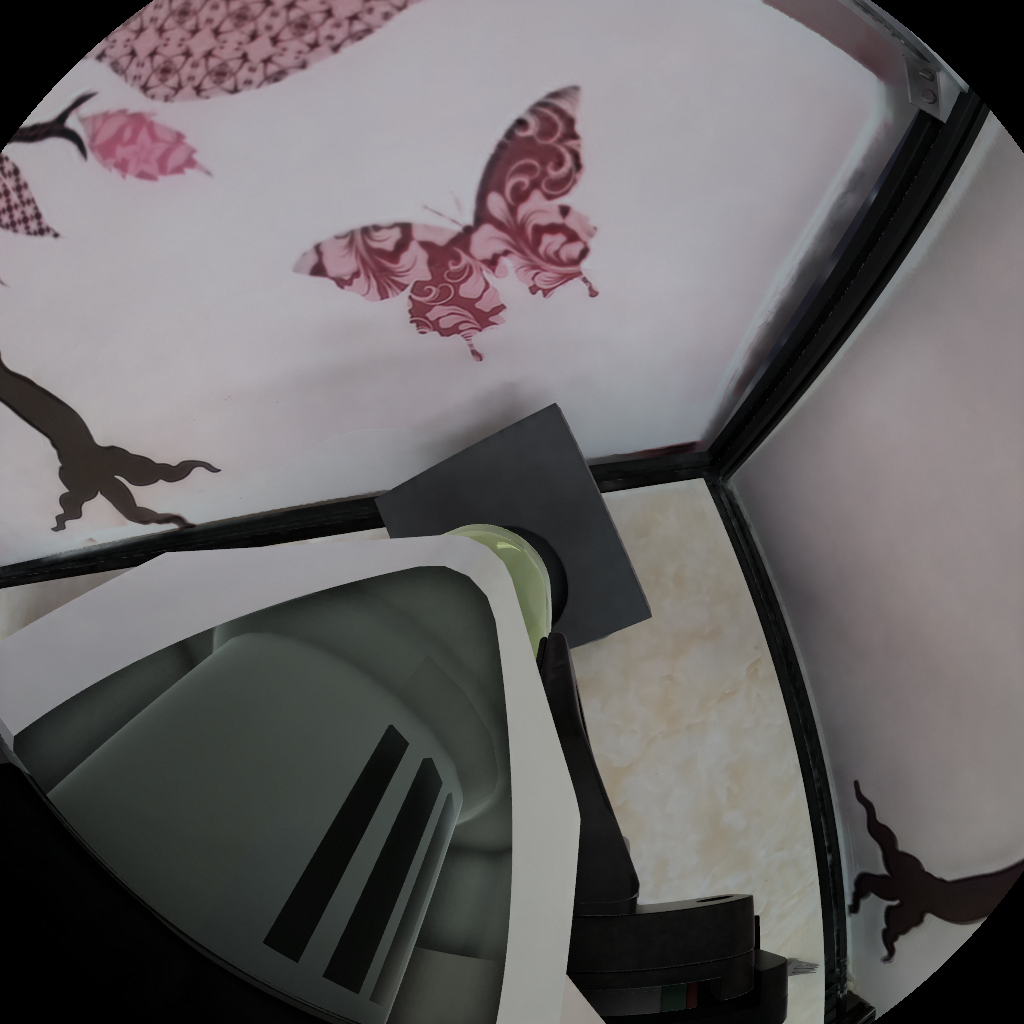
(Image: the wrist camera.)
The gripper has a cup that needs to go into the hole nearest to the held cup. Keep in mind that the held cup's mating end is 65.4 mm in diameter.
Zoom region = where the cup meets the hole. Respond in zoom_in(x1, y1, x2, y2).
zoom_in(410, 460, 640, 690)
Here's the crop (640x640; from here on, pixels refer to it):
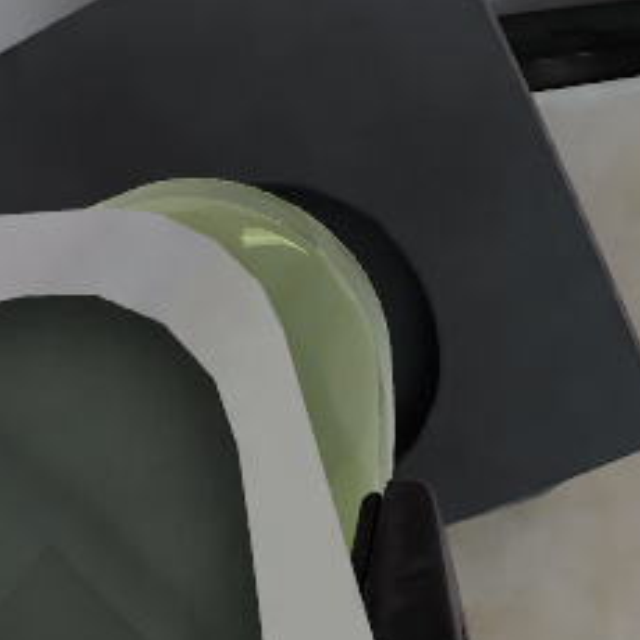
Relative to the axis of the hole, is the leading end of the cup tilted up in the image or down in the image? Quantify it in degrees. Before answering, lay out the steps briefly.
Leading end at [214, 346]
10 mm back along its center line: [198, 371]
If it were straight, that would be at [196, 359]
The difference has a component of 11.8 px down in the image
At about 5.8 px/mm, that's 11.8 / 5.8 = 2.0 mm
Its rear end leans asin(2.0 / 10) = 12° that way, so its leading end points up in the image
=> up, 12°
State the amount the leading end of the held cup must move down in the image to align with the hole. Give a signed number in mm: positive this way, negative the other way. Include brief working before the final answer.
Leading end at [214, 346], hole at [269, 351]
Gap along the axis ≈ 27.0 mm
Pushed straight in, it lands at [257, 314]
Its miss has a component of 36.5 px up in the image
Scale that way ≈ 4.98 px/mm
Offset = 36.5 / 4.98 = 7.3 mm
=> 7.3
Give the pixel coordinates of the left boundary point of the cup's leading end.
[51, 335]
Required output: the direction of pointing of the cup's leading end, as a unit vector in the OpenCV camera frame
[0.22, -0.27, 0.94]
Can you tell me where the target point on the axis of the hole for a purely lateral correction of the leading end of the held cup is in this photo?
[228, 387]
